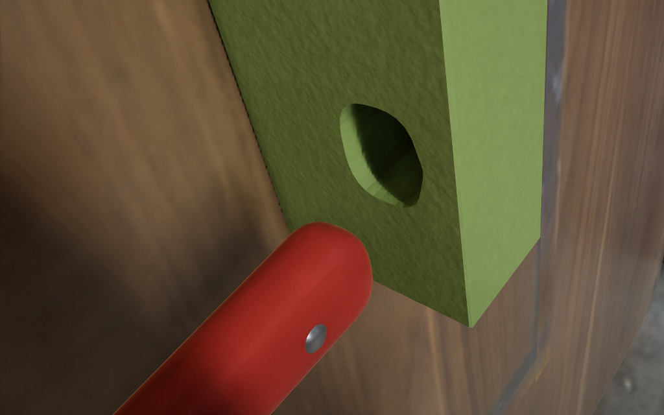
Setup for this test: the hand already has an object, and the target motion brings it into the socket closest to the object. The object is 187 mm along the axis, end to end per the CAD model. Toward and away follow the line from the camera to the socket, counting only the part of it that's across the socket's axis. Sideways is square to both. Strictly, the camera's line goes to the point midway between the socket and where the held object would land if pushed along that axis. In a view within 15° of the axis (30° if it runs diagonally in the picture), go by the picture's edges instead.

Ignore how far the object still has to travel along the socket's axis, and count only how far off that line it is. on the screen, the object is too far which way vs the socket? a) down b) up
a

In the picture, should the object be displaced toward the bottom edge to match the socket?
No
